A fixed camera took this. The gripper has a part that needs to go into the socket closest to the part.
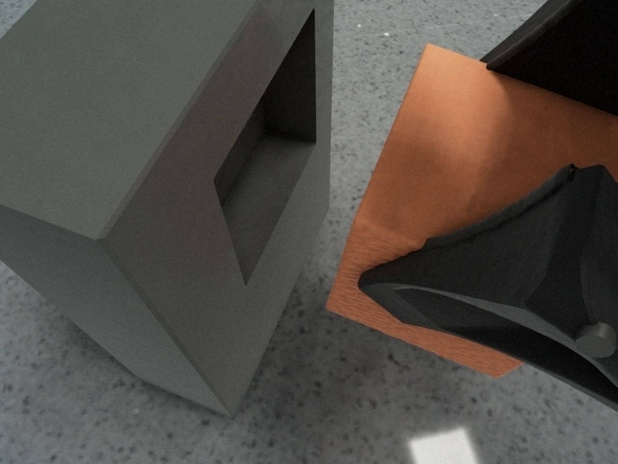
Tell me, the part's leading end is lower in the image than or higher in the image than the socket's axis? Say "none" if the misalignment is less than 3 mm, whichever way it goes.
none
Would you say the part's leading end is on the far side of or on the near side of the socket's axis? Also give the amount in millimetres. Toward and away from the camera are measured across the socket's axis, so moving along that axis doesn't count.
Near side, 0.3 mm
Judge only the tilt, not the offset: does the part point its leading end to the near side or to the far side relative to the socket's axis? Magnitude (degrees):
Near side, 5 degrees
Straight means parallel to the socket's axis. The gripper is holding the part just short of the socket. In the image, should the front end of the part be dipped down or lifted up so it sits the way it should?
down
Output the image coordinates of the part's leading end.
(371, 185)
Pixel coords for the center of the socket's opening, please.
(277, 157)
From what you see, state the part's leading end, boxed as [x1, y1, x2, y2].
[324, 40, 427, 309]
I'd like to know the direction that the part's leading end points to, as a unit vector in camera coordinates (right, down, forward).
[-0.93, -0.36, 0.10]
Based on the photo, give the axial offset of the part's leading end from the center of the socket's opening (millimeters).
30.8 mm
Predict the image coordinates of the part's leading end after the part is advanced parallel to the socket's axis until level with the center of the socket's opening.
(277, 156)
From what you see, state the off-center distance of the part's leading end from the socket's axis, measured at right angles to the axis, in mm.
0.5 mm
